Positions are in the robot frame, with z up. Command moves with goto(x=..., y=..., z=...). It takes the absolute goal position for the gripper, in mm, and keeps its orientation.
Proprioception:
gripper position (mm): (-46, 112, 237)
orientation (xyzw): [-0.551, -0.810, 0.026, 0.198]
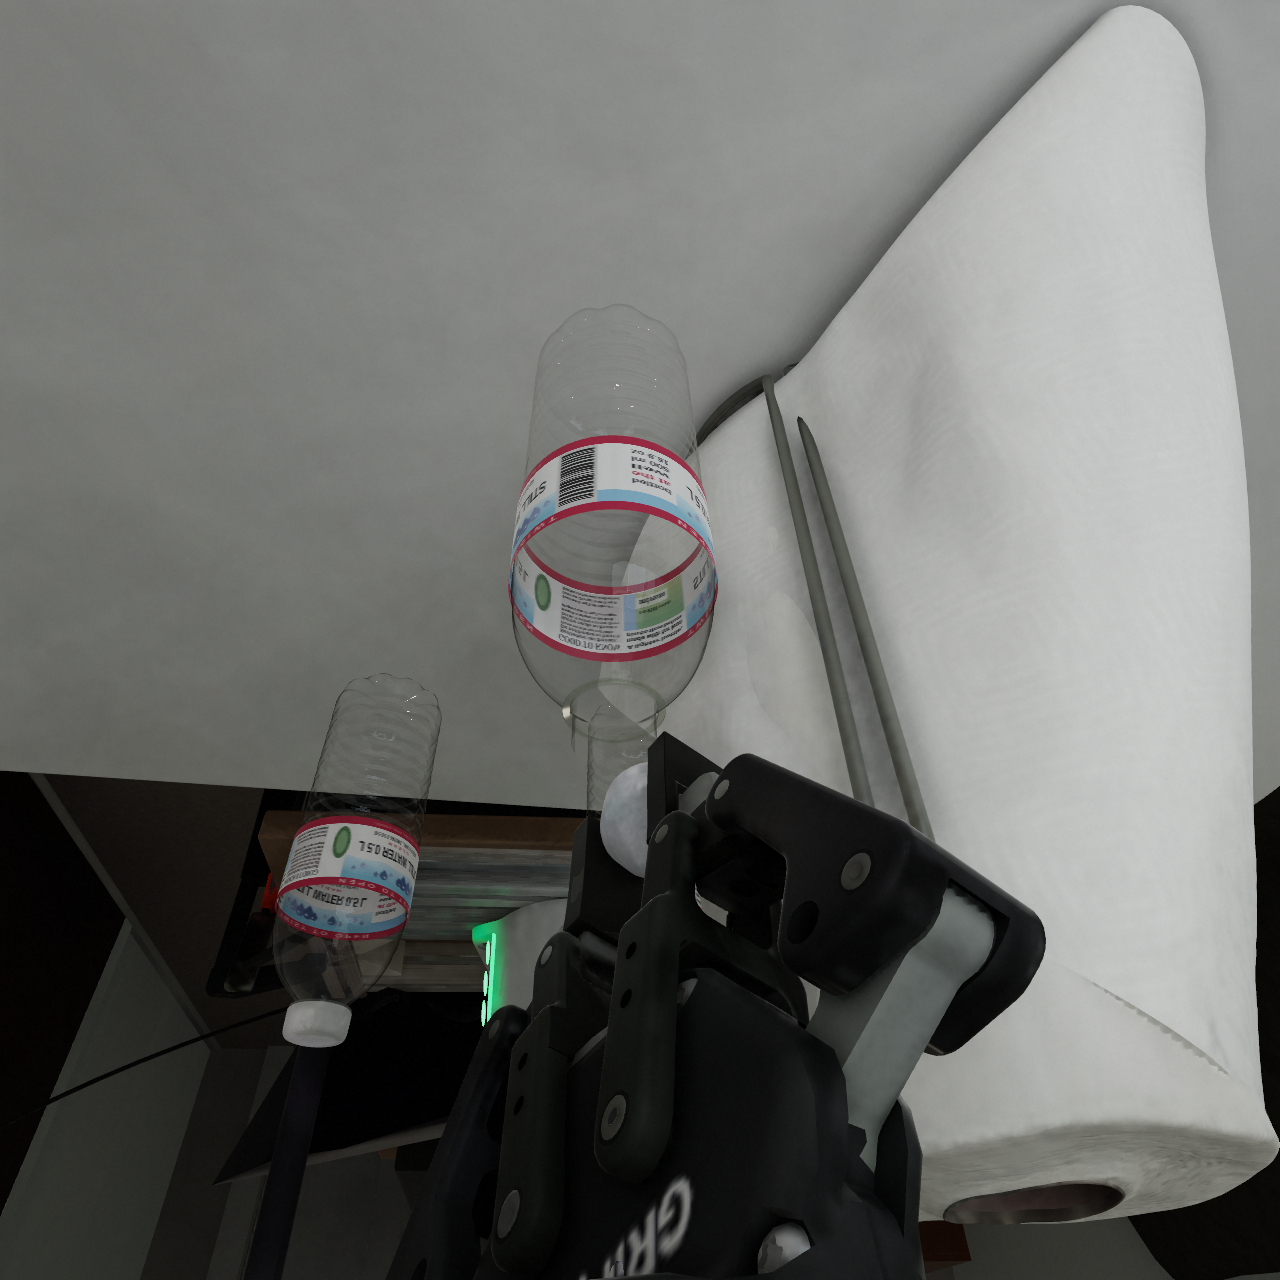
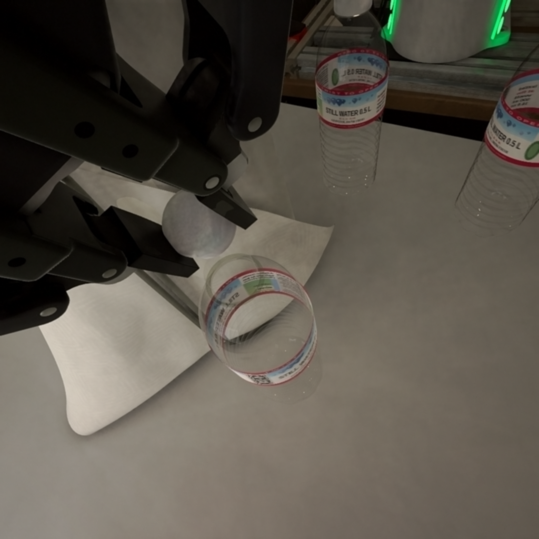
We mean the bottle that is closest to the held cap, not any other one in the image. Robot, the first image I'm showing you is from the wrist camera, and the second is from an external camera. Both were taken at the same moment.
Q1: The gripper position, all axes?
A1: (-46, 112, 237)
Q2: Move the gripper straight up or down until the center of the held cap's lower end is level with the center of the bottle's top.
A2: goto(x=-46, y=112, z=223)
